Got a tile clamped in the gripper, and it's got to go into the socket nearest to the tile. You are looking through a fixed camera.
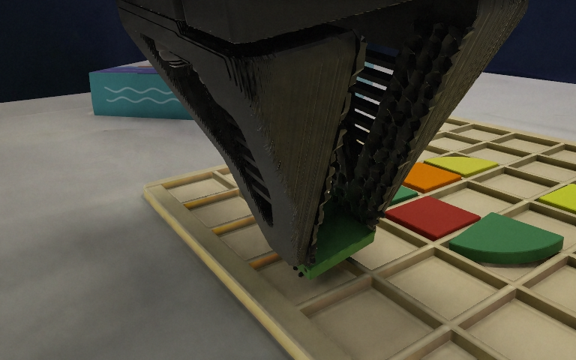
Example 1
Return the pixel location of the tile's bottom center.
[316, 235]

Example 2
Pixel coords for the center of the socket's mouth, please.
[305, 268]

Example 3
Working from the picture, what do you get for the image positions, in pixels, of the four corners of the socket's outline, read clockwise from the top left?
[246, 263], [313, 238], [366, 273], [294, 306]

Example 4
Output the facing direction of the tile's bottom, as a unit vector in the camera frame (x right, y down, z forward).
[0.02, 0.78, 0.63]

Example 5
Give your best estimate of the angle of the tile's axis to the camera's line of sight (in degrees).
44 degrees

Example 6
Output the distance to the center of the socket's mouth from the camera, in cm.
14.7 cm

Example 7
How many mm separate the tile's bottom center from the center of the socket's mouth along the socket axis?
10.1 mm

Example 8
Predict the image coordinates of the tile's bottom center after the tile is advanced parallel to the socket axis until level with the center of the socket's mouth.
[317, 263]

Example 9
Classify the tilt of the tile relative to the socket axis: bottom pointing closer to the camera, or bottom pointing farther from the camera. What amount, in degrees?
farther, 18 degrees

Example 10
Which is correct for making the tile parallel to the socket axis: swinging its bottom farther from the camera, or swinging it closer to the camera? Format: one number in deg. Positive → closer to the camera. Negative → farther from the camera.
18

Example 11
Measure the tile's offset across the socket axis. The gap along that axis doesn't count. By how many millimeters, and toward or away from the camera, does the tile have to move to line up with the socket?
3.1 mm toward the camera.

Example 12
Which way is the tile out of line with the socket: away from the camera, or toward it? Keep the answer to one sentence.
It is out of line away from the camera.

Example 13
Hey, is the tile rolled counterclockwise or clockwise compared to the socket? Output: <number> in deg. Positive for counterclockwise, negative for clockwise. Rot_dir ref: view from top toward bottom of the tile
2
